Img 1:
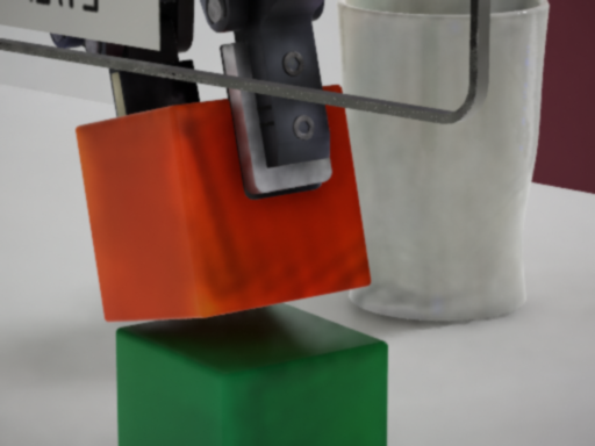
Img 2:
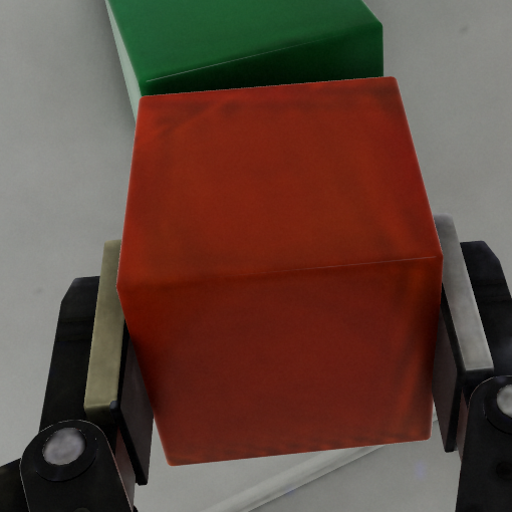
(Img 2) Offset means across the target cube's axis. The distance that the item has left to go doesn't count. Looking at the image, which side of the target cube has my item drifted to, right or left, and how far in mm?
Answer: Left, 3.0 mm
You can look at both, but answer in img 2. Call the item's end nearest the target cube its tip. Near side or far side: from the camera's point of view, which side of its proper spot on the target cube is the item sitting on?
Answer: Far side
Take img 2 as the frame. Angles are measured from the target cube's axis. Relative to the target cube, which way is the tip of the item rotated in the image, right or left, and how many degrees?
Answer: Right, 14.3 degrees
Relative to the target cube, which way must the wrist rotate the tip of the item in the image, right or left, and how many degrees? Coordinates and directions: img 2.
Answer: Left, 14.3 degrees
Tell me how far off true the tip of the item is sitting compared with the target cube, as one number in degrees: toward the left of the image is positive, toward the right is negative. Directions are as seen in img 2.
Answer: -14.3°
